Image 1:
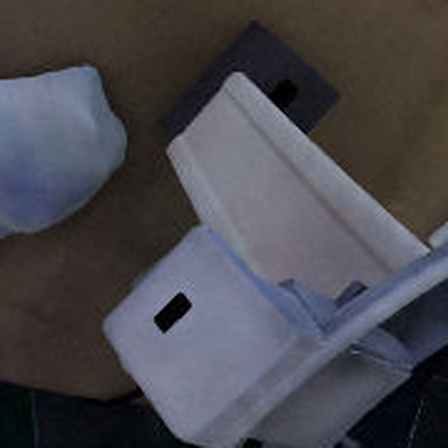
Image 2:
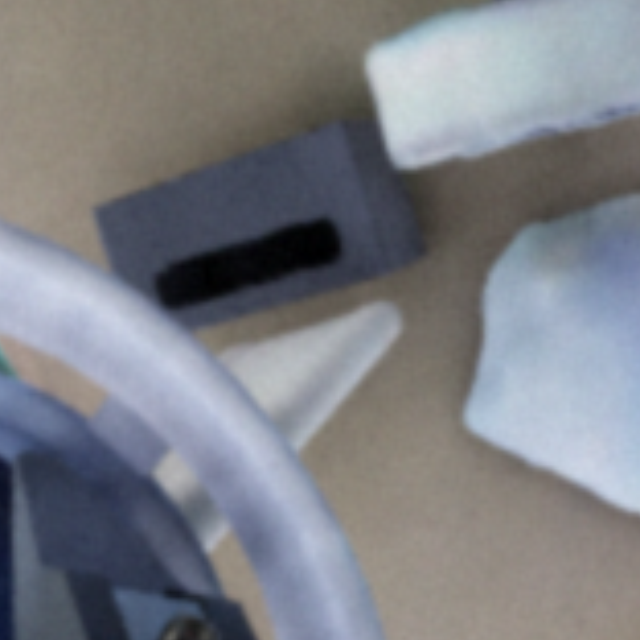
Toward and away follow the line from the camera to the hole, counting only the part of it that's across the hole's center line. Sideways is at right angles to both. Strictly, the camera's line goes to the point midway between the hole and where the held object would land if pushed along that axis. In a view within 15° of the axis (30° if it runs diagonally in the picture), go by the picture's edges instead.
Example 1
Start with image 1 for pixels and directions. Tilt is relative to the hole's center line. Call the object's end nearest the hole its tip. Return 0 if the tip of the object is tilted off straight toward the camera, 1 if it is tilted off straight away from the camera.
1

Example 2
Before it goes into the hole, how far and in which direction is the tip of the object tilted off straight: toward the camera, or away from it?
4.3° away from the camera

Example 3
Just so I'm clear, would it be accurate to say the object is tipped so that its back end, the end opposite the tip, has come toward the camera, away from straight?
Yes

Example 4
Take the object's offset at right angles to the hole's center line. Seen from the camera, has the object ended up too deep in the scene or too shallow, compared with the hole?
Too shallow

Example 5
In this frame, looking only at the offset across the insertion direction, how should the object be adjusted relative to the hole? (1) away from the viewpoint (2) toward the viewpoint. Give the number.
1

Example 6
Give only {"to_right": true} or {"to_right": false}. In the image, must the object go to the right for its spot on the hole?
{"to_right": true}

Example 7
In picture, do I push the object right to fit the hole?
Yes

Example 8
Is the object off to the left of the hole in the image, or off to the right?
It's off to the left.
